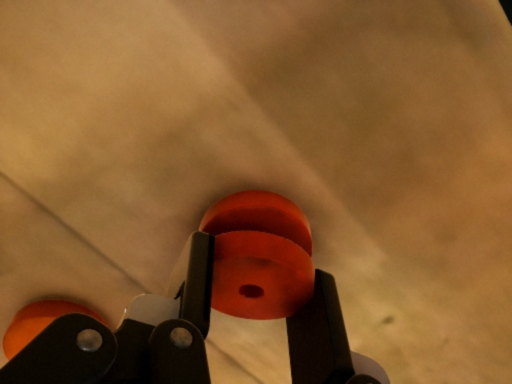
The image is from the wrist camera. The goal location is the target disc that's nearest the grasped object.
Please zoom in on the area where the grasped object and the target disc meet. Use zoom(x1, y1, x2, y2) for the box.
zoom(150, 130, 370, 350)
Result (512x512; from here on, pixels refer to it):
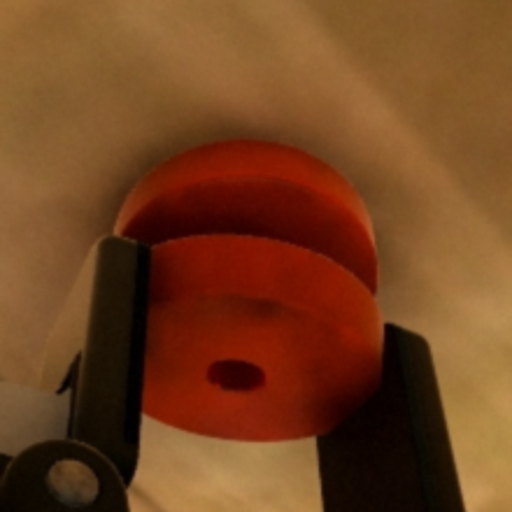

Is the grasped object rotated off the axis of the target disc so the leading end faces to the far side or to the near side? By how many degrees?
near side, 16.0°

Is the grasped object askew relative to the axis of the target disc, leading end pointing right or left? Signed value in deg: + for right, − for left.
6.9

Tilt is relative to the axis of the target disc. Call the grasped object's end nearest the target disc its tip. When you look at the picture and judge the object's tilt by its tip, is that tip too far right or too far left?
The tip is too far right.
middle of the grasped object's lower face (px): (243, 315)
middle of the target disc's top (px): (244, 285)
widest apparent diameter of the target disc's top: 270 px
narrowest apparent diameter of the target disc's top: 209 px
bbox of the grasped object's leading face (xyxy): [105, 231, 382, 386]
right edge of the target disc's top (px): (380, 282)
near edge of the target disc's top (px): (241, 173)
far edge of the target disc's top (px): (246, 385)
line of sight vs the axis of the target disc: 39.6°
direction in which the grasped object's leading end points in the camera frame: [0.10, -0.75, 0.65]
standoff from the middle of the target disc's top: 6.4 mm
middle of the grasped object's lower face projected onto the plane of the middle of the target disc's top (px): (242, 284)
